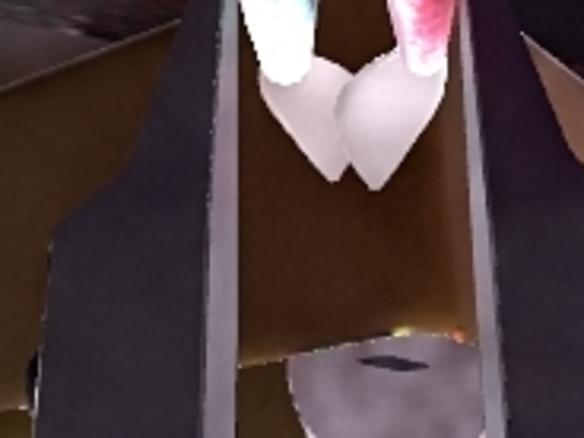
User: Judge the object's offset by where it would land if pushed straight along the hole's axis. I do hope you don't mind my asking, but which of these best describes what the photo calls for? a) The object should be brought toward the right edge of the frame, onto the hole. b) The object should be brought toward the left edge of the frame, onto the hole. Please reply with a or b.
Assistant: a

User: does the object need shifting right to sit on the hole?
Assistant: yes

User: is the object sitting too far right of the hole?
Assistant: no
